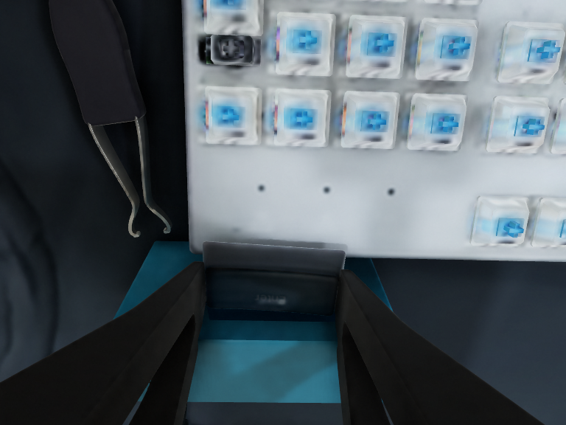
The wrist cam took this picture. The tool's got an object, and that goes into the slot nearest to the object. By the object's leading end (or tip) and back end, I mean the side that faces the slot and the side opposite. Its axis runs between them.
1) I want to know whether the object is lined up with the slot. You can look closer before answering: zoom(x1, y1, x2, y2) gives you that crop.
zoom(160, 150, 410, 400)
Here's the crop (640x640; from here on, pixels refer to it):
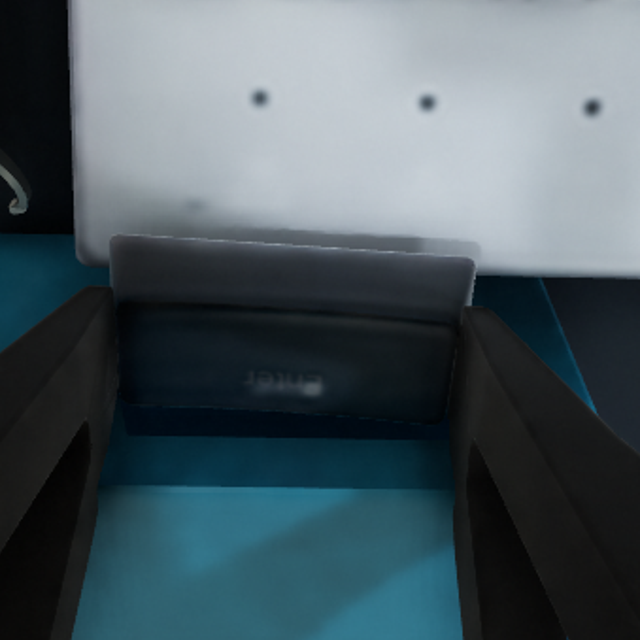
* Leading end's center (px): (283, 398)
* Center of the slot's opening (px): (296, 407)
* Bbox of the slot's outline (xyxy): [119, 375, 474, 440]
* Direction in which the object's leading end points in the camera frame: [-0.06, 0.89, 0.44]
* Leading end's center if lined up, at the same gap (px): (296, 400)
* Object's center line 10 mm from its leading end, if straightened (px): (285, 327)
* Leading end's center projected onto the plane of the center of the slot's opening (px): (283, 405)

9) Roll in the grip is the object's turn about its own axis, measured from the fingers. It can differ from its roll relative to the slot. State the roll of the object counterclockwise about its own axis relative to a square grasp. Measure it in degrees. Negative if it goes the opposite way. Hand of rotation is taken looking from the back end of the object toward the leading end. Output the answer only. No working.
-1

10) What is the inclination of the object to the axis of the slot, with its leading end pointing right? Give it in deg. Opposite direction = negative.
-1

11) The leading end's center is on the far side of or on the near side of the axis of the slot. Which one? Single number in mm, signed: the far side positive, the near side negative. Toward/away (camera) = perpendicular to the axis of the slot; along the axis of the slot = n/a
0.2

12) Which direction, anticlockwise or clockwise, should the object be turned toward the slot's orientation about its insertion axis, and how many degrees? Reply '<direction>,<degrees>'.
anticlockwise,3

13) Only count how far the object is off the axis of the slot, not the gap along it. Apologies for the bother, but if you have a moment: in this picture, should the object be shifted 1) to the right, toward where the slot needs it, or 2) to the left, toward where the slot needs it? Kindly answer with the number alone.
1

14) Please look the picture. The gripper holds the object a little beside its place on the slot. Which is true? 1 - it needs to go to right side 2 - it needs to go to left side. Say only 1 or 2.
1
